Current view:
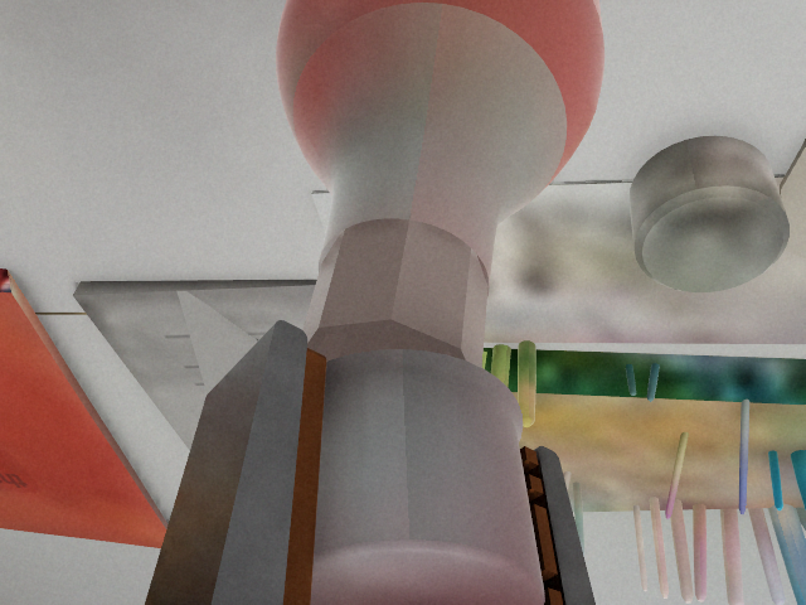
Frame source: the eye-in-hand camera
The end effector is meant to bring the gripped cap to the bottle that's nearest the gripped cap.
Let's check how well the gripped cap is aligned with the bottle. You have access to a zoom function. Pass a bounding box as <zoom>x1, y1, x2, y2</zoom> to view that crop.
<zoom>140, 115, 630, 605</zoom>
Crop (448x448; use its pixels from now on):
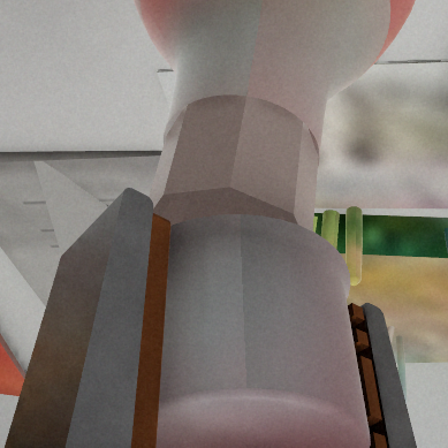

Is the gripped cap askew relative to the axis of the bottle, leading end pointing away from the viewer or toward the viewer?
Away

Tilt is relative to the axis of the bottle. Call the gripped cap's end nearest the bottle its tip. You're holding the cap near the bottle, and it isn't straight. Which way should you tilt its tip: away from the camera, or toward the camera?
toward

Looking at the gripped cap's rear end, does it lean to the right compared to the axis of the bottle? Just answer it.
Yes

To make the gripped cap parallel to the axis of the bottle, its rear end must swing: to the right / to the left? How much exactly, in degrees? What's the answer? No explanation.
9 deg left
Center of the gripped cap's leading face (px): (232, 293)
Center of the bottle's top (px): (224, 241)
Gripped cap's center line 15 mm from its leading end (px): (235, 398)
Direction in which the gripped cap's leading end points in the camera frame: [-0.03, -0.70, 0.72]

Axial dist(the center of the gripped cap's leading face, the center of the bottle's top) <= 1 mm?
No
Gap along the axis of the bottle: 8.2 mm
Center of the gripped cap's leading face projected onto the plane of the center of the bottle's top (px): (240, 243)
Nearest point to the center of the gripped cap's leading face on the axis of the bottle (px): (215, 291)
